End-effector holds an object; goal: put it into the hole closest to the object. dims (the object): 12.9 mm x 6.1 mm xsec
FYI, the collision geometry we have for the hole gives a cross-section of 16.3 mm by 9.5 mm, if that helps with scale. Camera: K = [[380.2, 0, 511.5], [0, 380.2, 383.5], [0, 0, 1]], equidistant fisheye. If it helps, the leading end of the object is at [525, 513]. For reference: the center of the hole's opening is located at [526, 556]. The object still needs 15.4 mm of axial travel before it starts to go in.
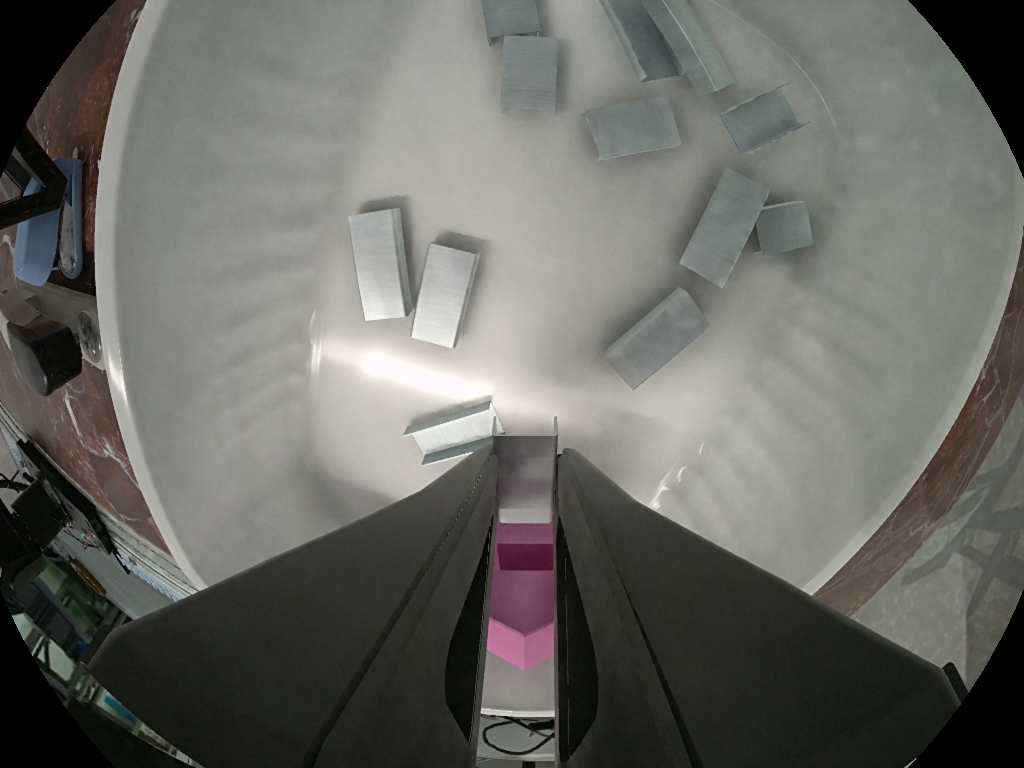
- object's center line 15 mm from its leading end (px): [525, 473]
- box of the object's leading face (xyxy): [499, 503, 552, 523]
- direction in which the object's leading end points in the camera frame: [0.03, 0.83, 0.55]
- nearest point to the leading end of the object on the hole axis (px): [525, 519]
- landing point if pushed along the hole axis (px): [526, 550]
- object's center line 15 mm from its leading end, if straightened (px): [525, 467]
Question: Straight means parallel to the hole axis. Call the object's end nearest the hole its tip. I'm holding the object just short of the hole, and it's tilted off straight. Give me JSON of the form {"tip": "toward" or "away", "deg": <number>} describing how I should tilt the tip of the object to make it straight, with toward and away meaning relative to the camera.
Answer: {"tip": "toward", "deg": 7}
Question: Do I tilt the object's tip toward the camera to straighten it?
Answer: Yes.
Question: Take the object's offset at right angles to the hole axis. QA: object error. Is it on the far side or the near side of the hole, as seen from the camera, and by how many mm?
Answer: Far side, 2.2 mm
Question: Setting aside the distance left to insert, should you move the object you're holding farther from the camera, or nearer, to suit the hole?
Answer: Nearer
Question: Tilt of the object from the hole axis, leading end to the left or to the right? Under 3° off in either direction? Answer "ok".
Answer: ok
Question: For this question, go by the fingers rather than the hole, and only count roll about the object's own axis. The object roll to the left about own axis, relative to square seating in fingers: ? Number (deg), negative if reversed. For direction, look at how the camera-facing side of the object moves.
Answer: -1
